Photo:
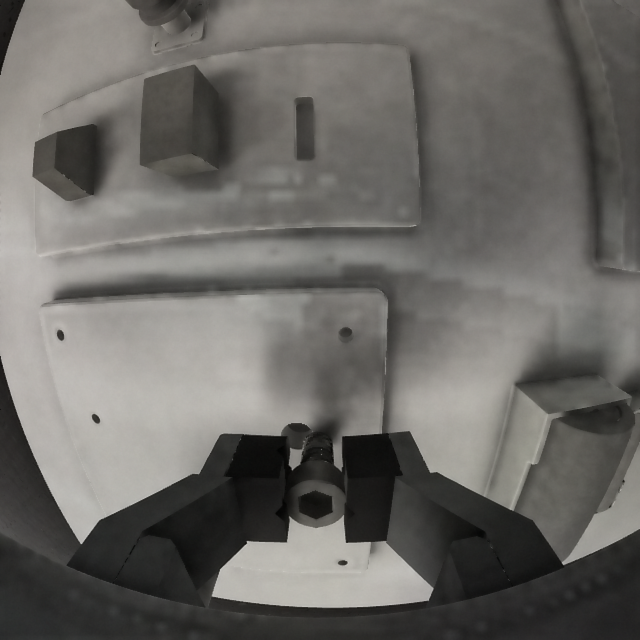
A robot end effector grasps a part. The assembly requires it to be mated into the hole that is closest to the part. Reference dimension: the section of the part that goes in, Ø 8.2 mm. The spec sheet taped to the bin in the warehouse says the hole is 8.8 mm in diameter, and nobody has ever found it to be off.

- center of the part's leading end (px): (317, 443)
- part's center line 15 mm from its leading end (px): (316, 471)
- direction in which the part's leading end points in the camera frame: [0.01, -0.09, 1.00]
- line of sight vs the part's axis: 26.7°
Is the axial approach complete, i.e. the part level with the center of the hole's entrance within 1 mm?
yes
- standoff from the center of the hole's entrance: 1 mm
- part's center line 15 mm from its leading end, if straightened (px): (315, 479)
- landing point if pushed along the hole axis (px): (318, 442)
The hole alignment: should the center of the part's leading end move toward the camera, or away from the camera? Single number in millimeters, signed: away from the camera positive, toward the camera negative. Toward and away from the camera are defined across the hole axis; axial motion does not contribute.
-1
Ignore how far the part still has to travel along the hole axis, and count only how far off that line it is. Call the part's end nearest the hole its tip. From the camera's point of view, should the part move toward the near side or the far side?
Toward the near side.
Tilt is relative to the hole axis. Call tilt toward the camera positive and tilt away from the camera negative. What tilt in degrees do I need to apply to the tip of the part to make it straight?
+8.5°
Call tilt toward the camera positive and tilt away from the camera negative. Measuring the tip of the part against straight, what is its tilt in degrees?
-8.5°
